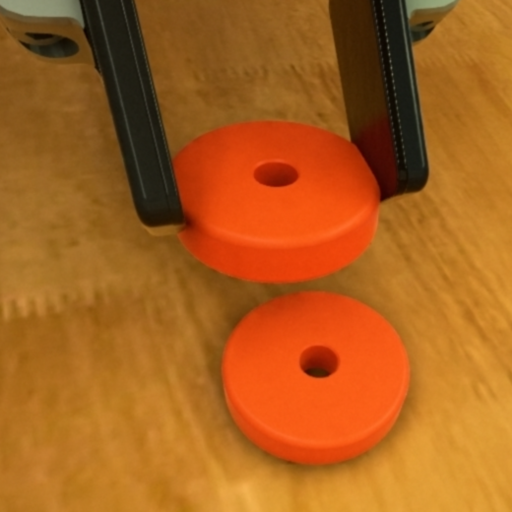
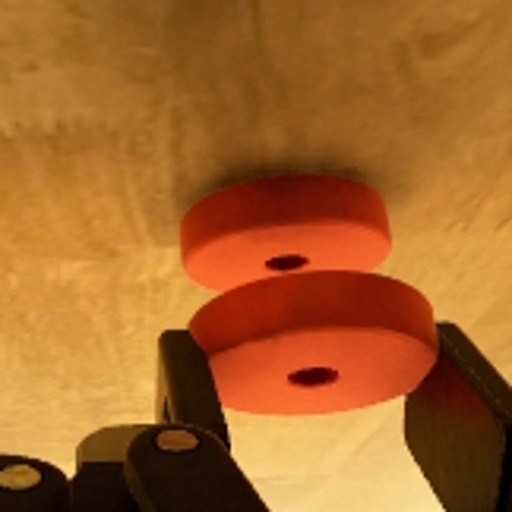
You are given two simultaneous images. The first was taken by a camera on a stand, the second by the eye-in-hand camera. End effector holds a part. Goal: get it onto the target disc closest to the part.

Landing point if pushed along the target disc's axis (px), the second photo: (293, 215)
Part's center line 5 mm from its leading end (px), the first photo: (277, 195)
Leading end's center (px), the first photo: (278, 217)
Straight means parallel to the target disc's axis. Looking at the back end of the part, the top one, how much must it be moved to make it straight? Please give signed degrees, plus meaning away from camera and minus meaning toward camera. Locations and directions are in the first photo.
-5°
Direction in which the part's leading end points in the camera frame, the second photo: [-0.01, -0.89, 0.46]
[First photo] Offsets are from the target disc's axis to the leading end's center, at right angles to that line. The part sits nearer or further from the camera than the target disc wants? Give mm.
Further, 20.0 mm.
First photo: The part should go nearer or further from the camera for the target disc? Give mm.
Nearer, 20.0 mm.
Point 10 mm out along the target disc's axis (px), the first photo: (322, 330)
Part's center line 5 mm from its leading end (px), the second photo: (309, 350)
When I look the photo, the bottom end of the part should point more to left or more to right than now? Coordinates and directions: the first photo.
left
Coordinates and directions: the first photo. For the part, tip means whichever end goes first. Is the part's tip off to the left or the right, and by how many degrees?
The right, 3°
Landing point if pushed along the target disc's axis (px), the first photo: (278, 281)
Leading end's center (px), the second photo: (306, 320)
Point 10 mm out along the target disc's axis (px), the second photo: (292, 316)
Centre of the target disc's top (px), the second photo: (286, 264)
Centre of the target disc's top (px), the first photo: (318, 360)
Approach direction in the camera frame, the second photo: [-0.03, -0.93, 0.37]
